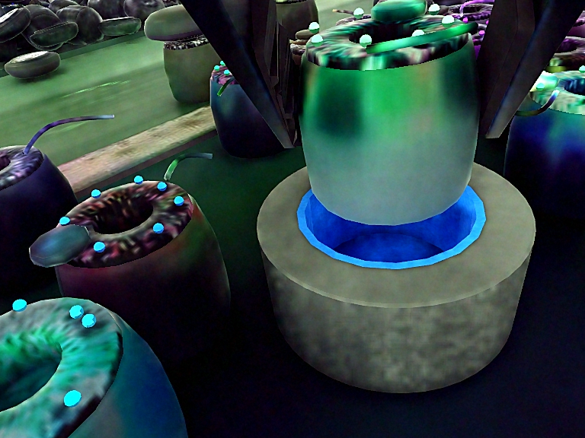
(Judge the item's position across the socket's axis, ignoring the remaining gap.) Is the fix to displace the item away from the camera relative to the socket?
No

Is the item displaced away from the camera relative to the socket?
Yes

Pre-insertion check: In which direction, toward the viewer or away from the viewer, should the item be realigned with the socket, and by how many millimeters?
Toward the viewer, 7.8 mm
